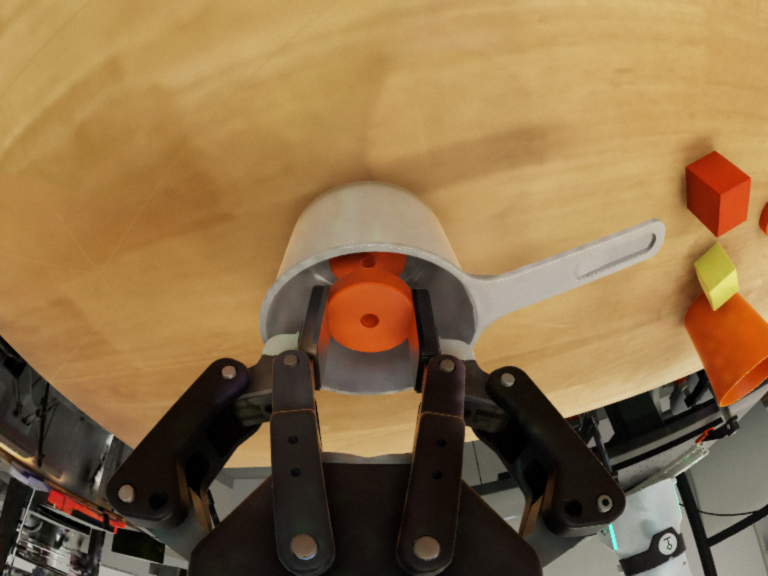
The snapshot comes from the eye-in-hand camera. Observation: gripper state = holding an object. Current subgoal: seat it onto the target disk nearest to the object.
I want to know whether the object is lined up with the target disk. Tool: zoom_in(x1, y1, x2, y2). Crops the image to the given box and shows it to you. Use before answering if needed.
zoom_in(260, 210, 460, 410)
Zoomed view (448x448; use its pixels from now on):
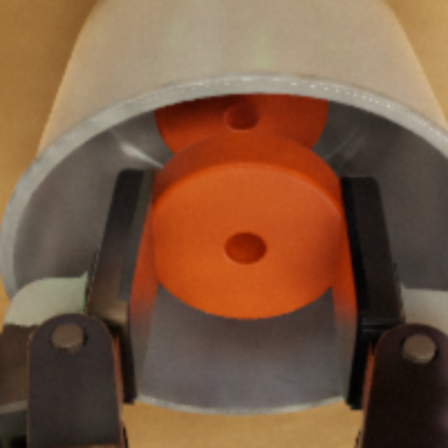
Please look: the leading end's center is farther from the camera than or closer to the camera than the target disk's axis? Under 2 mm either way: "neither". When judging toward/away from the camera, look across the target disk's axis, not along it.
neither
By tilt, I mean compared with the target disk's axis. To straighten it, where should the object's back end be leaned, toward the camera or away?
It should be leaned away from the camera.
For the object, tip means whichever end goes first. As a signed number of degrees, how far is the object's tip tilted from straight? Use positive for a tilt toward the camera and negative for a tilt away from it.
-6°
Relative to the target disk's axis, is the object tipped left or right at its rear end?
left
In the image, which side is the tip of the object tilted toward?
Right
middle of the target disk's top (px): (241, 115)
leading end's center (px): (246, 212)
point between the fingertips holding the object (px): (246, 212)
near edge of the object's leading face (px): (243, 129)
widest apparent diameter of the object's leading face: 199 px
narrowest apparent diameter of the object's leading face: 154 px
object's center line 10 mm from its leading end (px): (246, 248)
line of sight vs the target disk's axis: 38°
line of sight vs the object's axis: 39°
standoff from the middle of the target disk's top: 29 mm
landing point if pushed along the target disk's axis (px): (242, 116)
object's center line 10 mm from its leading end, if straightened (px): (249, 252)
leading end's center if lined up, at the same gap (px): (246, 212)
